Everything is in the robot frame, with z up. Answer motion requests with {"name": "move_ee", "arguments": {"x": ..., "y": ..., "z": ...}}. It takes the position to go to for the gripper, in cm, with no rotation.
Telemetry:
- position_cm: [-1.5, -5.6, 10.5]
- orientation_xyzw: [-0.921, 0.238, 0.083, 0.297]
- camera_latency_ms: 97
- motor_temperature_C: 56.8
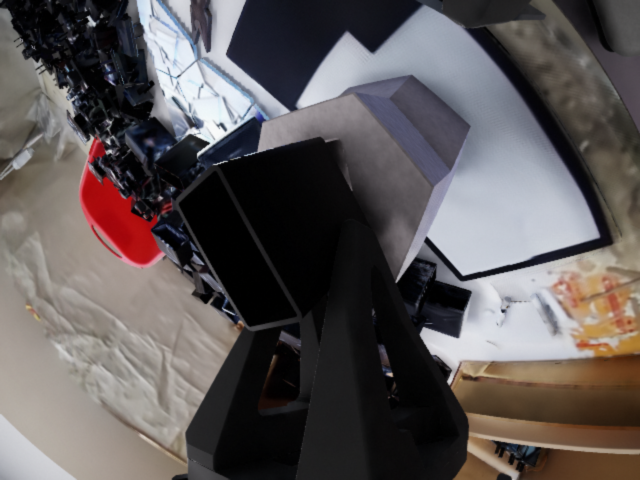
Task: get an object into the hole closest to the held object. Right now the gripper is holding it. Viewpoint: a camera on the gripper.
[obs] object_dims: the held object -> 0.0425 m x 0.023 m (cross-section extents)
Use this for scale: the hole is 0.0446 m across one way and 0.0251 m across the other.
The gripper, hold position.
{"name": "move_ee", "arguments": {"x": -1.5, "y": -5.6, "z": 10.5}}
